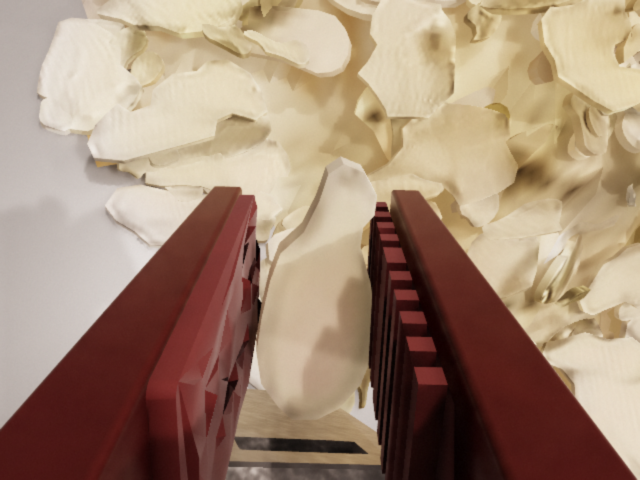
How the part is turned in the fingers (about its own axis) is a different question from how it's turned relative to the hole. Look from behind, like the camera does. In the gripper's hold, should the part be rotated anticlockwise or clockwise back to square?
It should be rotated clockwise by 14 degrees.
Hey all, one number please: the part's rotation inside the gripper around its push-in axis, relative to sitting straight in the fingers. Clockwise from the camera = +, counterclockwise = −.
-14°
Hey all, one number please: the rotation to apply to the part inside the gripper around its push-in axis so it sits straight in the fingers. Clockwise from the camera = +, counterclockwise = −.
14°
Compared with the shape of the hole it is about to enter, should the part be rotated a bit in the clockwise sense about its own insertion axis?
No
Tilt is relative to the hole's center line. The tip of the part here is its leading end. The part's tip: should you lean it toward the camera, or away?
toward
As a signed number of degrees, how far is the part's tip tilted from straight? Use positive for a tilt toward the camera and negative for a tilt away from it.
-19°
